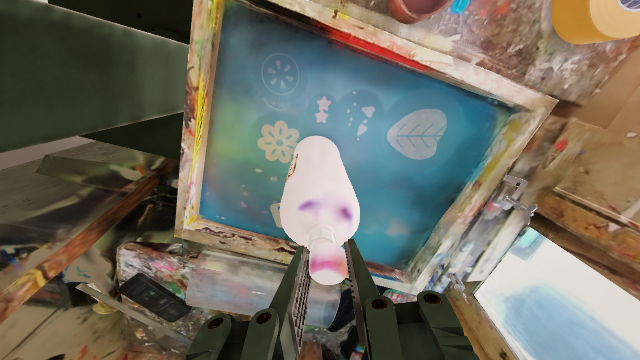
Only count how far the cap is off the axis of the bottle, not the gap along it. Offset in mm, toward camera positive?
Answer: 5 mm

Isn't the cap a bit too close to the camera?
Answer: Yes

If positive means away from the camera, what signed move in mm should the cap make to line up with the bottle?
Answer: +5 mm

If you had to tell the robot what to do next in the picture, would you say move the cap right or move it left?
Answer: I'd say move it left.

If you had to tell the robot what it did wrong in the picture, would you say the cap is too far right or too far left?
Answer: I'd say it's too far right.

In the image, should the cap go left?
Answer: Yes
